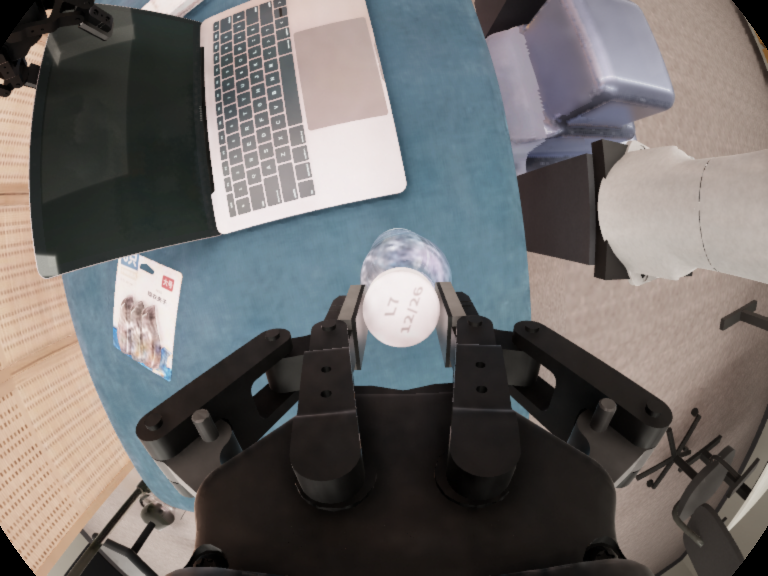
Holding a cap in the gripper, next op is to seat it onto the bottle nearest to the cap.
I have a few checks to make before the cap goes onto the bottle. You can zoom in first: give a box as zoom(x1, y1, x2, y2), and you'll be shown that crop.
zoom(340, 230, 470, 360)
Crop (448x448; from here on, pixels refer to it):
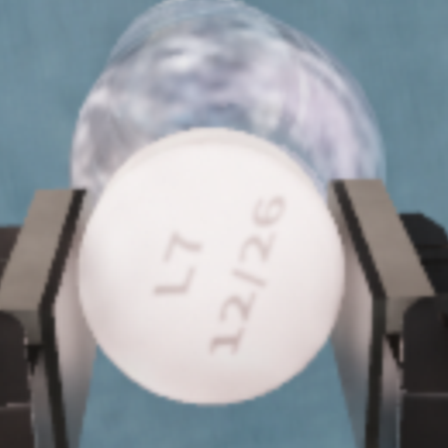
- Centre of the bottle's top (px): (243, 225)
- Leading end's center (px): (210, 249)
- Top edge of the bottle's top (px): (245, 136)
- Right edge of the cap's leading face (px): (331, 249)
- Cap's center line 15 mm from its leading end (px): (212, 271)
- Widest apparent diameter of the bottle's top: 179 px
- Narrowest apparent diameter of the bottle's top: 170 px
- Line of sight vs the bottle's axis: 13.6°
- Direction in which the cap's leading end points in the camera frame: [0.04, -0.13, 0.99]
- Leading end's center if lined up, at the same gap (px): (252, 250)
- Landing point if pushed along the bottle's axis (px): (205, 224)
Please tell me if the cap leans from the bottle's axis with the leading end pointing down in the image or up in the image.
Down
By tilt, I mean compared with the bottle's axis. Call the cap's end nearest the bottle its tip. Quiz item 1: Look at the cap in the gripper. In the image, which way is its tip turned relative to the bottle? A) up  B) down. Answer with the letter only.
B
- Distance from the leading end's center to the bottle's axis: 5.7 mm
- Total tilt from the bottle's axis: 4.3°
